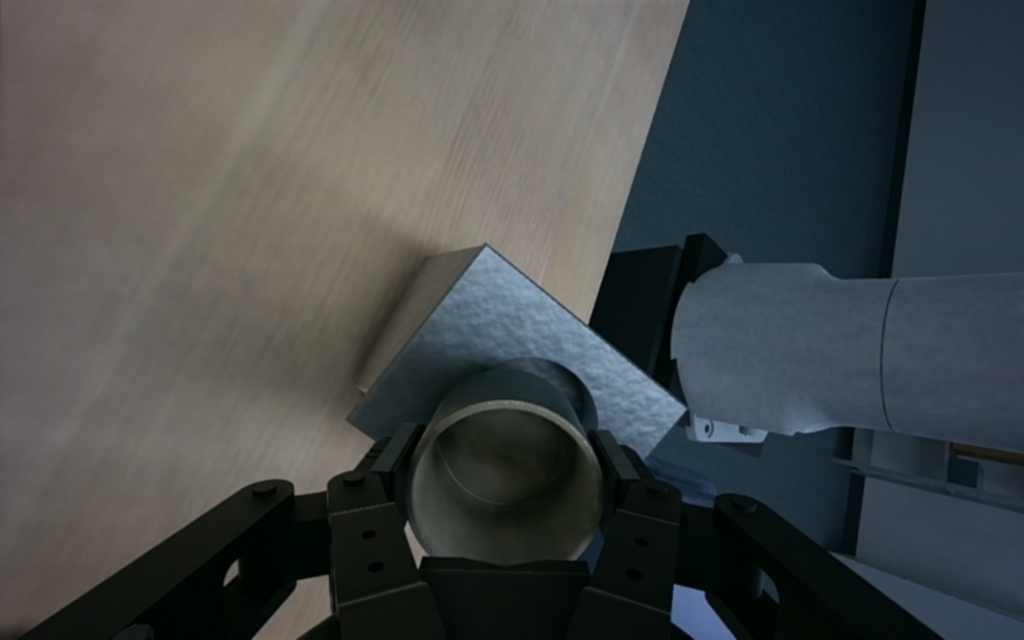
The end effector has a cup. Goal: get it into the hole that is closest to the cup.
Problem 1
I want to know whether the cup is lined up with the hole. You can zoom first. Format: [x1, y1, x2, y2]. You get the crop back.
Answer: [360, 230, 660, 530]
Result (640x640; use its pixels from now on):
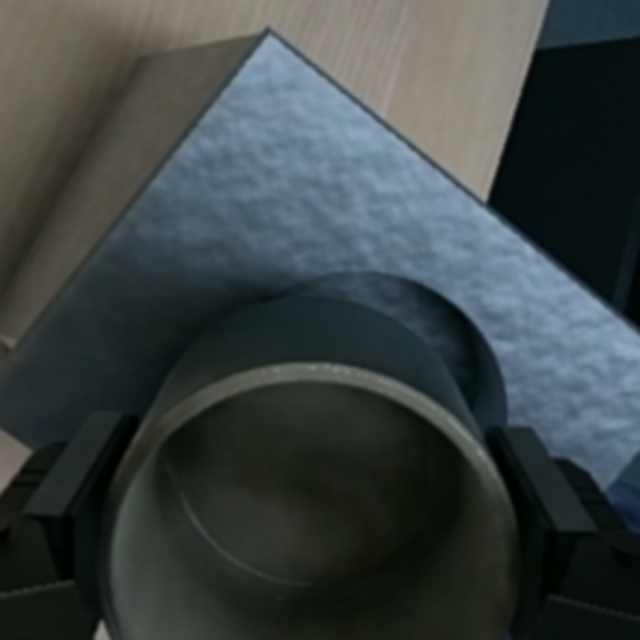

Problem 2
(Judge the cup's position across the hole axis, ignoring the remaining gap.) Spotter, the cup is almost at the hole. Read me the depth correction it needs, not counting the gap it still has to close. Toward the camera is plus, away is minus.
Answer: -2.4 mm

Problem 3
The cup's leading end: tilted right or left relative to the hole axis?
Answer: Right

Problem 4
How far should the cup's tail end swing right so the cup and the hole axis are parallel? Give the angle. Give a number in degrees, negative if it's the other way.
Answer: 4
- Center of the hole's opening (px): (354, 423)
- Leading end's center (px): (310, 450)
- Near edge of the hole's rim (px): (322, 274)
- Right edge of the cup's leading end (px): (467, 418)
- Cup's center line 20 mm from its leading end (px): (309, 504)
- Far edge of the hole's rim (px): (384, 565)
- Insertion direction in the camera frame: [-0.08, -0.14, 0.99]
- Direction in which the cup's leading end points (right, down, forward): [-0.01, -0.14, 0.99]
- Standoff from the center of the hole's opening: 13.1 mm
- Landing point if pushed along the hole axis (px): (305, 422)
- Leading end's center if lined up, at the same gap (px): (362, 452)
